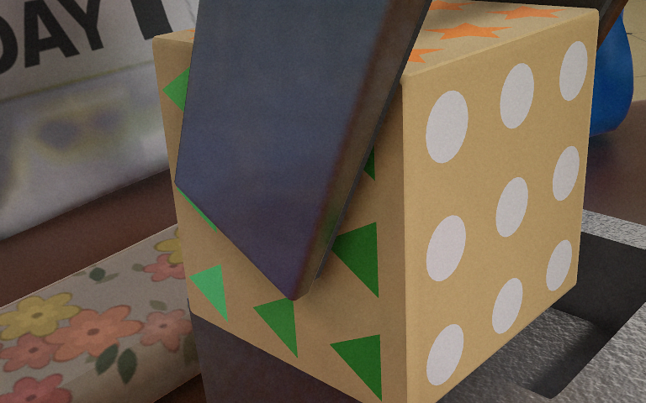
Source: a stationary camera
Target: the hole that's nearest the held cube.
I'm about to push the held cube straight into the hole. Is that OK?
Not yet. Tilt the held cube's top 3 degrees towards the camera, pivoting on its leading end. Shift the held cube 24 mm right and 21 mm away from the camera. Then slide it straight in.
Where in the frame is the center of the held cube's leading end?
[383, 300]
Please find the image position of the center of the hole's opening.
[497, 276]
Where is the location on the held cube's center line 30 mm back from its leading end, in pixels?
[379, 158]
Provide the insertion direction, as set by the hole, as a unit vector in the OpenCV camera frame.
[0.08, 0.90, 0.43]
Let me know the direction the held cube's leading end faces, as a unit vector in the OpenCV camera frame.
[0.06, 0.92, 0.39]
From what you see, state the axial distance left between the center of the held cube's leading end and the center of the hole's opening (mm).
7 mm
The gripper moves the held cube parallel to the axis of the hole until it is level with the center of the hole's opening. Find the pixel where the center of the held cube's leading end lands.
[385, 330]
